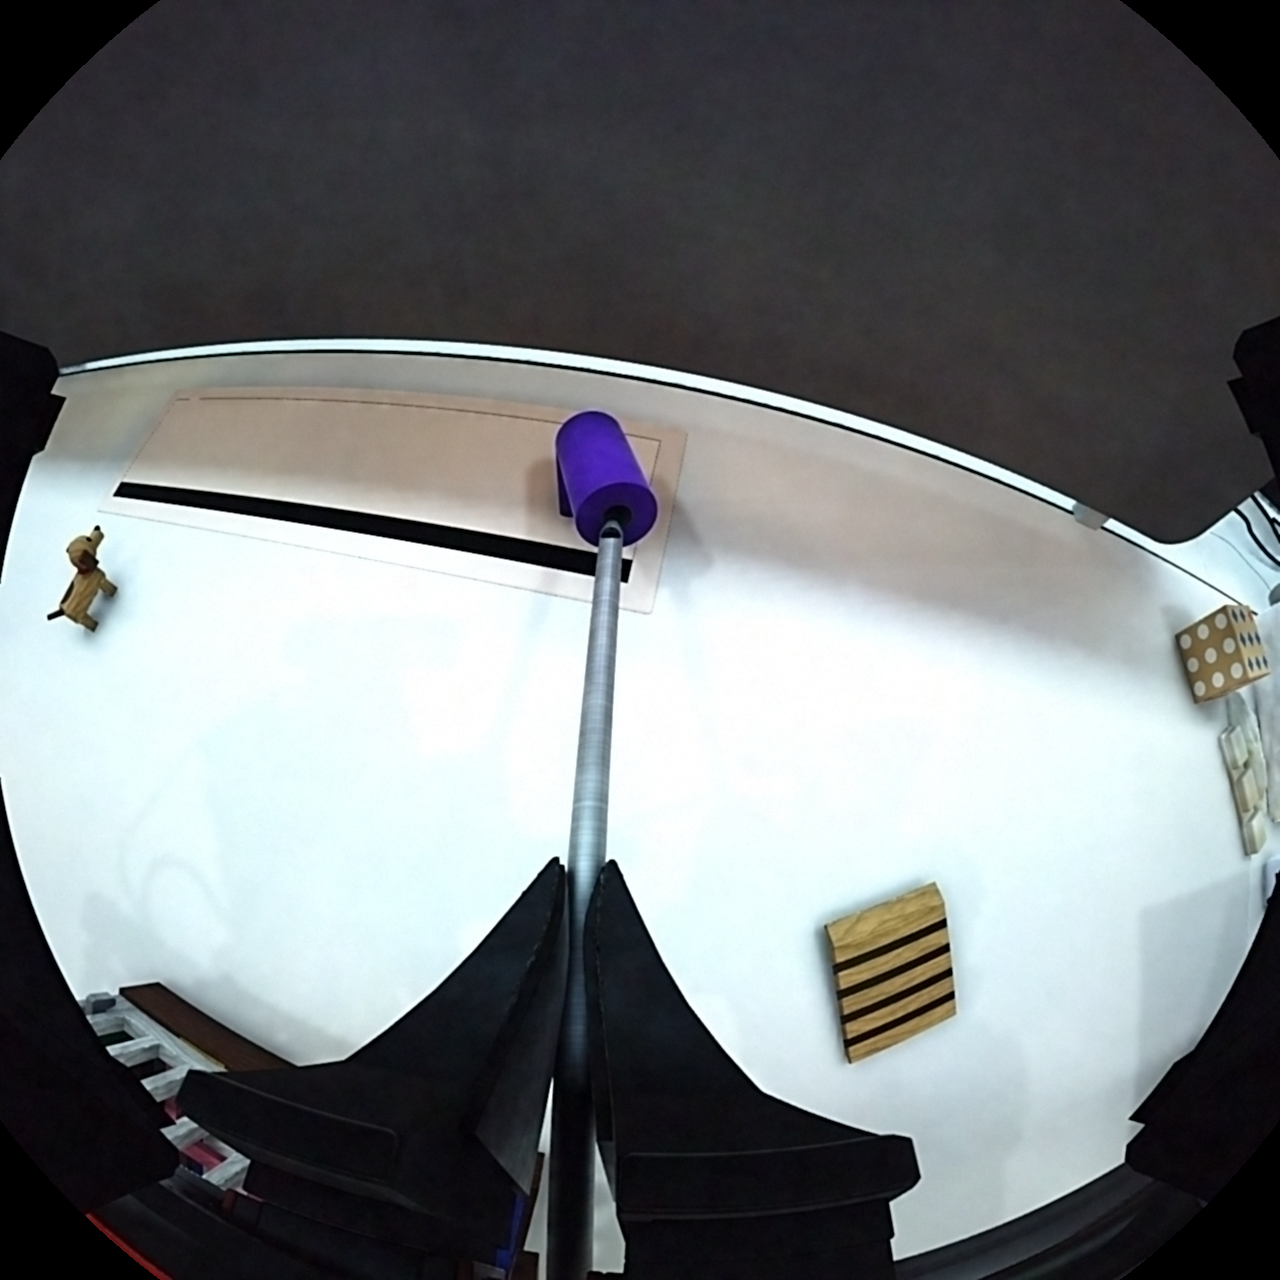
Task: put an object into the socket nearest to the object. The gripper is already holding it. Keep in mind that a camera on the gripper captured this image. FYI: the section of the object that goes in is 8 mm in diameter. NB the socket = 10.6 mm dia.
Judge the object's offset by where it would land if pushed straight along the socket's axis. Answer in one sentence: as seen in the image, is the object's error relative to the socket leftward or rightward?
Its error is leftward.
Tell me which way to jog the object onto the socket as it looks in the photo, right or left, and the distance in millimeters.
Right, 2.5 millimeters
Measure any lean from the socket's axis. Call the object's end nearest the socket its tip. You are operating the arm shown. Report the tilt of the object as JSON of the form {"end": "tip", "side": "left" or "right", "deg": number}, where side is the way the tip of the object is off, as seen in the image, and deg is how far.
{"end": "tip", "side": "right", "deg": 13.4}
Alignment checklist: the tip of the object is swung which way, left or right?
right
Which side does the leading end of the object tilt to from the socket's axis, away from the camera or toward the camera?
Away
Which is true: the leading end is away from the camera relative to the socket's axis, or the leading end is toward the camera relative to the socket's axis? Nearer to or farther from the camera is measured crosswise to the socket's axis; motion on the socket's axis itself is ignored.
Away
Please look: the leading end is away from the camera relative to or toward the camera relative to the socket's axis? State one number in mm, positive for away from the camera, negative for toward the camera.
+1.7
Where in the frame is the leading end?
[612, 525]
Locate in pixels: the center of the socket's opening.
[617, 517]
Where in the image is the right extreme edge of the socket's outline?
[631, 512]
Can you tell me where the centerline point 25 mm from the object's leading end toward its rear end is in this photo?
[608, 570]
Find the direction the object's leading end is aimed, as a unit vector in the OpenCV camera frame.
[0.01, -0.72, 0.69]
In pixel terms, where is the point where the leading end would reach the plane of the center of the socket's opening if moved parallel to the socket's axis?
[611, 523]
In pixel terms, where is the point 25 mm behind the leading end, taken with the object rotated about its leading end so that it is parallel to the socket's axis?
[629, 572]
